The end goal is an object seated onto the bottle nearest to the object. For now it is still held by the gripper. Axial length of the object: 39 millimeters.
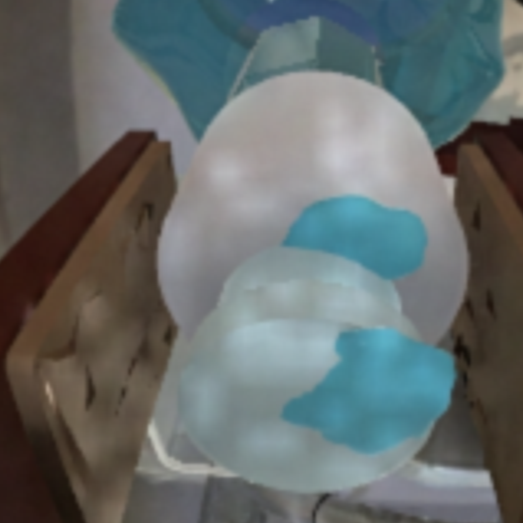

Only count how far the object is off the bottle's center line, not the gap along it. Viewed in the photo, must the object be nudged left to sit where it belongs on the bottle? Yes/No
Yes
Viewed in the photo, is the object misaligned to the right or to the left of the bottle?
Right
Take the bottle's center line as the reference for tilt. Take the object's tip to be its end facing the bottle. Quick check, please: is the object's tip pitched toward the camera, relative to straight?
No
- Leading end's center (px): x=315, y=190
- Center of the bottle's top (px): x=302, y=143
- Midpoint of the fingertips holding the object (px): x=314, y=227
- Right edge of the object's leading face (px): x=435, y=202
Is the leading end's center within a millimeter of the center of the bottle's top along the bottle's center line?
No
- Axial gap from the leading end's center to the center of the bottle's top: 11.9 mm
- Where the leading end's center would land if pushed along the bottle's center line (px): x=319, y=144
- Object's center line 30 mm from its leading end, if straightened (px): x=298, y=377
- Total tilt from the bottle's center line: 7.1 degrees
